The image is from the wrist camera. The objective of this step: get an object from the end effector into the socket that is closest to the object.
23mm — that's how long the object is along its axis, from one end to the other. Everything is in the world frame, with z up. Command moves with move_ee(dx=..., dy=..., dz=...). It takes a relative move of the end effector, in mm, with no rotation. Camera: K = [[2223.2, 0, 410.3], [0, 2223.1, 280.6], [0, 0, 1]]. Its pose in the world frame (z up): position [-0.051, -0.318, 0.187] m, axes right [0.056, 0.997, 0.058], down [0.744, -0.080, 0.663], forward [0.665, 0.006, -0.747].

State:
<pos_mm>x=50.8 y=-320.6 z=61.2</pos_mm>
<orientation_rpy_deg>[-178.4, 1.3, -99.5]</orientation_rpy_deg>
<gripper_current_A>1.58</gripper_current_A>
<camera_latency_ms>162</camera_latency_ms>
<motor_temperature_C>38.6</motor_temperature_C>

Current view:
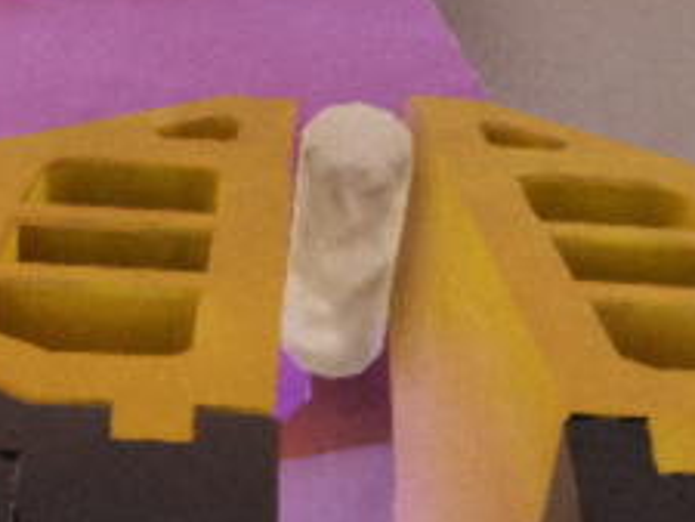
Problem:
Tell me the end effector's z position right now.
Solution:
61.2
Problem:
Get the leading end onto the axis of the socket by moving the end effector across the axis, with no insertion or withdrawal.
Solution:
move_ee(dx=-1.1, dy=-7.1, dz=-1.0)
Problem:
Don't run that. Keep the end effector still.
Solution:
move_ee(dx=0.0, dy=0.0, dz=0.0)
